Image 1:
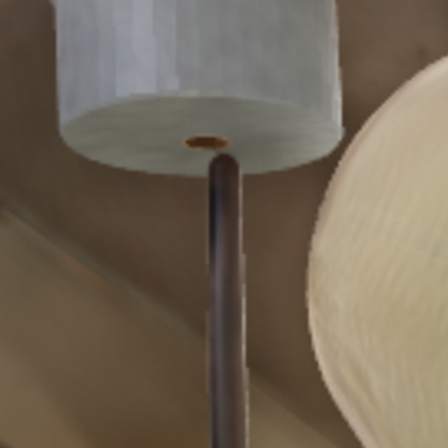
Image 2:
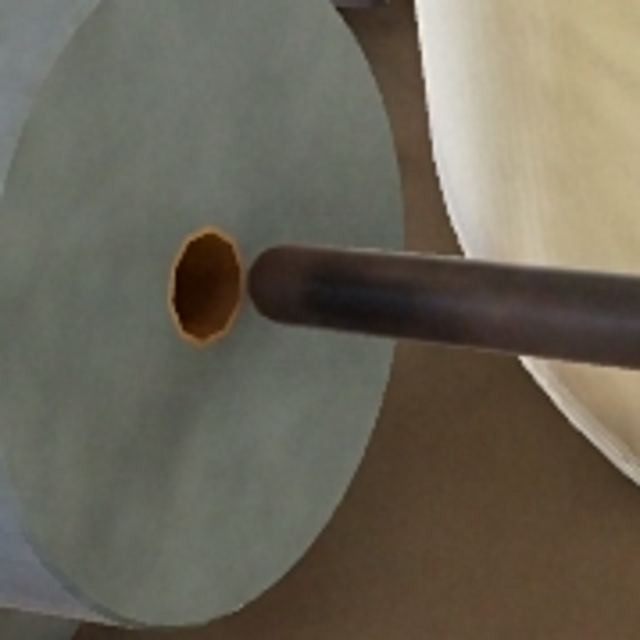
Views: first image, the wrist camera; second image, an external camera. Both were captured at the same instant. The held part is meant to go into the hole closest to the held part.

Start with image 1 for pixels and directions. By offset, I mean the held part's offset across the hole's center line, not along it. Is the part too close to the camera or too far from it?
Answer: Too far

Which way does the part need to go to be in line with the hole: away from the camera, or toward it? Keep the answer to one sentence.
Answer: It needs to go toward the camera.

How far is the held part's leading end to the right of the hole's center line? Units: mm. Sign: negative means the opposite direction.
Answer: +2

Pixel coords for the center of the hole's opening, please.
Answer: [206, 143]

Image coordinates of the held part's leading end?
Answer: [223, 154]

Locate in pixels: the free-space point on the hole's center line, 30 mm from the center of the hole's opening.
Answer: [215, 342]

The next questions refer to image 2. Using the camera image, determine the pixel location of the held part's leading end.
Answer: [254, 281]

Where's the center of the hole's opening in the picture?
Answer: [206, 286]

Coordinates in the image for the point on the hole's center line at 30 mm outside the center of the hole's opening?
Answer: [631, 334]

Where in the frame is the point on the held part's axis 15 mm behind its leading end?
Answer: [457, 300]

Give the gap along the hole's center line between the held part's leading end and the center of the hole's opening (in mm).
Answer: 1

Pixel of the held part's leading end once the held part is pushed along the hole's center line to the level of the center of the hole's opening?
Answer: [240, 279]

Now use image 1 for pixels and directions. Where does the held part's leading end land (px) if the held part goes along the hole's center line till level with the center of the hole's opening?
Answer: [223, 147]

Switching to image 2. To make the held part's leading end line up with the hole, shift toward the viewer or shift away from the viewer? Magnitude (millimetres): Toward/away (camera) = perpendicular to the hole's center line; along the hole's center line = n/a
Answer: 3 mm toward

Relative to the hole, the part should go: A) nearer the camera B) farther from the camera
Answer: A

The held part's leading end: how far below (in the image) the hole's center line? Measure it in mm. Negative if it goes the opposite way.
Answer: -1

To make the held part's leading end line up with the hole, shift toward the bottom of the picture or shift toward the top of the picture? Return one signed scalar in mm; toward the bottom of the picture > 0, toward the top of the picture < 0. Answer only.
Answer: +1
